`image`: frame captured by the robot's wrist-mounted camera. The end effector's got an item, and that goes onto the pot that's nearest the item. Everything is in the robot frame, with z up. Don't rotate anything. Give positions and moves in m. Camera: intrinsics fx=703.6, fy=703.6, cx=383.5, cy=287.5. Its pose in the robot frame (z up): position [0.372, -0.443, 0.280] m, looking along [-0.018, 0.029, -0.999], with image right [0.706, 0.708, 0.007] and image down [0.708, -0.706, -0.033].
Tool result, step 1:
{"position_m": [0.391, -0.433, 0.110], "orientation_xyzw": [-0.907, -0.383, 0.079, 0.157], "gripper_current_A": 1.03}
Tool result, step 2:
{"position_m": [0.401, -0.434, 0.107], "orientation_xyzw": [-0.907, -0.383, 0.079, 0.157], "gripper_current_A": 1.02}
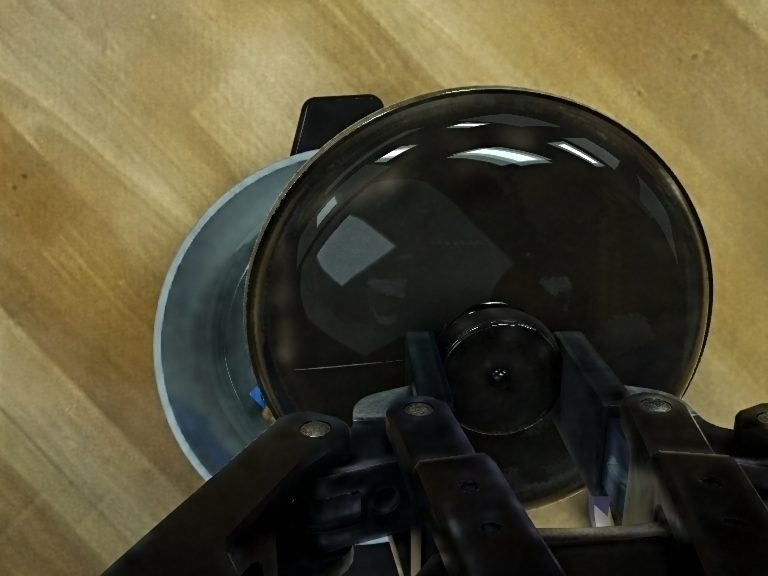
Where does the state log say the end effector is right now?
[0.401, -0.434, 0.107]

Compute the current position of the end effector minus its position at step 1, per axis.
[0.010, -0.001, -0.003]

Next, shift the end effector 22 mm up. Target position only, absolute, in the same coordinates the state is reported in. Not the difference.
[0.401, -0.434, 0.129]

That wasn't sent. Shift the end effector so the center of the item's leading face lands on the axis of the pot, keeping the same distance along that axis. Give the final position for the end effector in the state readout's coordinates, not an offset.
[0.382, -0.464, 0.107]
